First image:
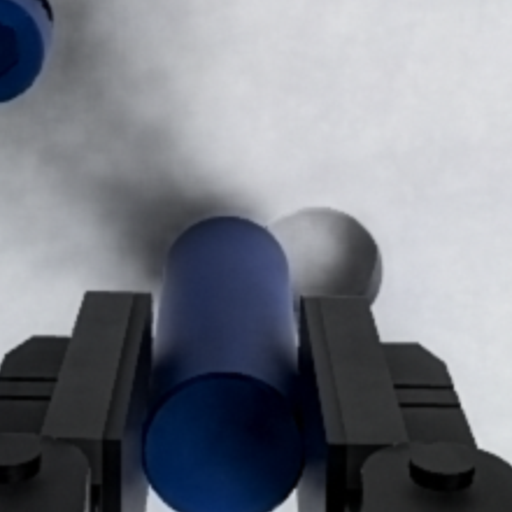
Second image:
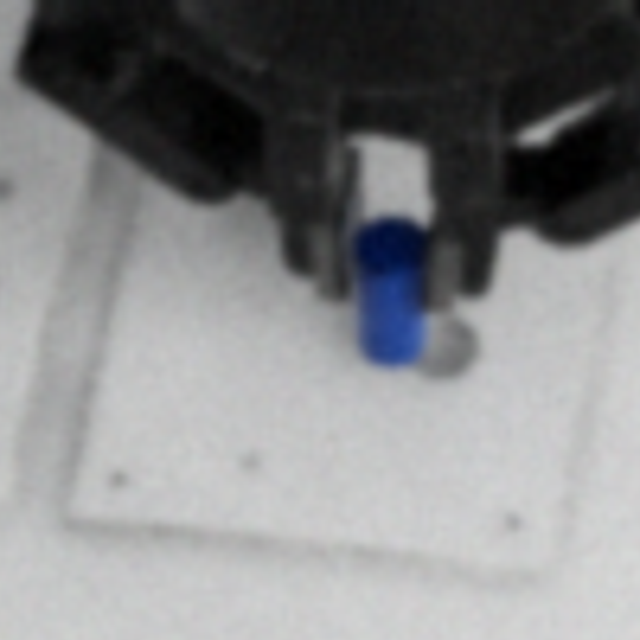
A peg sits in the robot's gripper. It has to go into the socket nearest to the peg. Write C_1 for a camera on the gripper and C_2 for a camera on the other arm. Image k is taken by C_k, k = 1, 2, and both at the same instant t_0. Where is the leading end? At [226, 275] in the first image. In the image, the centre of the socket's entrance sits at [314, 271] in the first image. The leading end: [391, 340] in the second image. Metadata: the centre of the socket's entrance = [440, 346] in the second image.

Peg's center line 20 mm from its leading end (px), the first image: [225, 335]
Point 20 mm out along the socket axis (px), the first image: [320, 332]
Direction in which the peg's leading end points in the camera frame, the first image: [0.00, -0.22, 0.98]
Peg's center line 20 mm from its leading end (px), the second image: [391, 303]
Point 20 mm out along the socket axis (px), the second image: [441, 309]
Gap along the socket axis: 0.7 mm
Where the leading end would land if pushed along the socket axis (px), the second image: [391, 341]
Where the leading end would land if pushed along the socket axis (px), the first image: [226, 273]
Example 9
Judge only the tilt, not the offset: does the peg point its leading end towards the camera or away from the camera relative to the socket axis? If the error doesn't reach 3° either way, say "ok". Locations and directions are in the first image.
ok
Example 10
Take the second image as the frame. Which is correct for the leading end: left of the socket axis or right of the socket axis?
Left
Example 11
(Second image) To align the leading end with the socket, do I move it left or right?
Right
